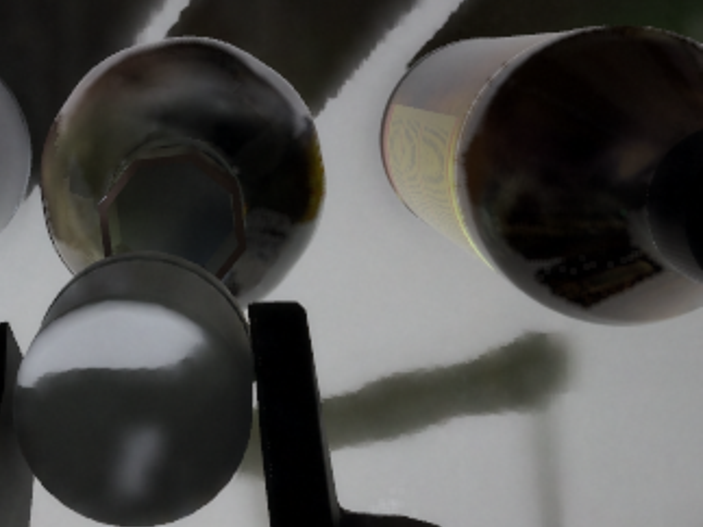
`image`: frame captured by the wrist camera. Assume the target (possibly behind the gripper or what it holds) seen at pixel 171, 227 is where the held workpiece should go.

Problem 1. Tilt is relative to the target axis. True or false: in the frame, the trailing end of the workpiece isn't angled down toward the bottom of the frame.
False
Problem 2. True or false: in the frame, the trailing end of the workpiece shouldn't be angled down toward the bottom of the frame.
True
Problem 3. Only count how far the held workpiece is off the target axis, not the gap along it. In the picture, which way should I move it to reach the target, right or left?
right
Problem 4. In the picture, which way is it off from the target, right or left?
left
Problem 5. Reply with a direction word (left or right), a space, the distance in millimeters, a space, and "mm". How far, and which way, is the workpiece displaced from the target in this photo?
left 3 mm
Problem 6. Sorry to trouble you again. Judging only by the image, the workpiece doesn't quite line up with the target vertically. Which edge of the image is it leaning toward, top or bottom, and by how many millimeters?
Bottom, 14 mm
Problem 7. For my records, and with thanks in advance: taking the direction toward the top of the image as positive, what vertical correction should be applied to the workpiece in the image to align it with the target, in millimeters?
+14 mm
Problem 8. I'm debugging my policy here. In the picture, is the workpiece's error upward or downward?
Downward
